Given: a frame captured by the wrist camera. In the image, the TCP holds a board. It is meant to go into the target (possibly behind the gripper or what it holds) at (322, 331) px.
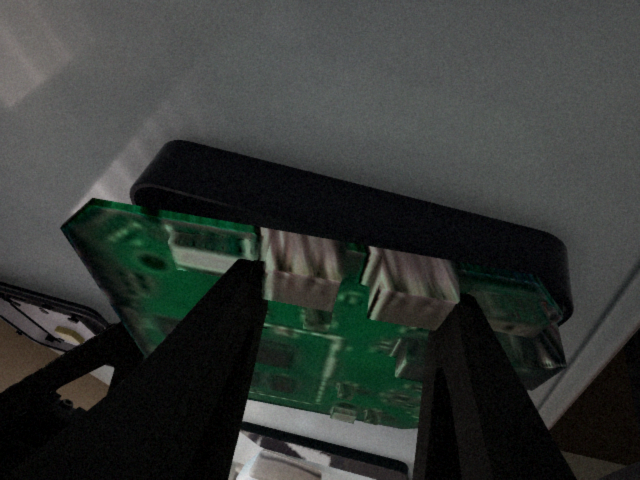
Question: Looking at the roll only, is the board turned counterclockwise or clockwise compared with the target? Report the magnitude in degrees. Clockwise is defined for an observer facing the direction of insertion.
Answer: Counterclockwise, 0.2°

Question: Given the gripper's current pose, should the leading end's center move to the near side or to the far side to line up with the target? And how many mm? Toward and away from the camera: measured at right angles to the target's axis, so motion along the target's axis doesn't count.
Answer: Far side, 15 mm

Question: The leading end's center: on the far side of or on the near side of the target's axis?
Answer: Near side

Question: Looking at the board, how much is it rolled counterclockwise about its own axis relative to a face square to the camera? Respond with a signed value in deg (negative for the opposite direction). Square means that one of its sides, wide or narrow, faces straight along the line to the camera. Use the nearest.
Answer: 2.6

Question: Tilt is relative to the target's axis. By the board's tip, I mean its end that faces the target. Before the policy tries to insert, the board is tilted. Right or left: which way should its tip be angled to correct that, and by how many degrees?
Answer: Right, 6.2 degrees

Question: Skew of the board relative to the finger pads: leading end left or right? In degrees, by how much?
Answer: Left, 0.6°

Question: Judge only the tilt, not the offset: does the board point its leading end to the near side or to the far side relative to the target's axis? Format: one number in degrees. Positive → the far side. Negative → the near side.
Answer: 3.1

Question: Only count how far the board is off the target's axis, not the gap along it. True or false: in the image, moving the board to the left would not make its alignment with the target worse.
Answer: False

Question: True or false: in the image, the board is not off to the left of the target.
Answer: False

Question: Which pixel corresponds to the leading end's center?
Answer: [299, 349]

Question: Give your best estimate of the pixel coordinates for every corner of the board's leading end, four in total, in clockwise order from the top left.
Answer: [41, 188], [592, 285], [428, 430], [163, 379]

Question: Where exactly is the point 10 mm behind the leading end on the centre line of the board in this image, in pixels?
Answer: [292, 384]

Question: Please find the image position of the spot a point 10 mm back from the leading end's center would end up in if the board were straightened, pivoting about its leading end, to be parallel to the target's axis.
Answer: [288, 384]

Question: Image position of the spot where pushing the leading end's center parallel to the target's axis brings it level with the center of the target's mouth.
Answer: [313, 307]
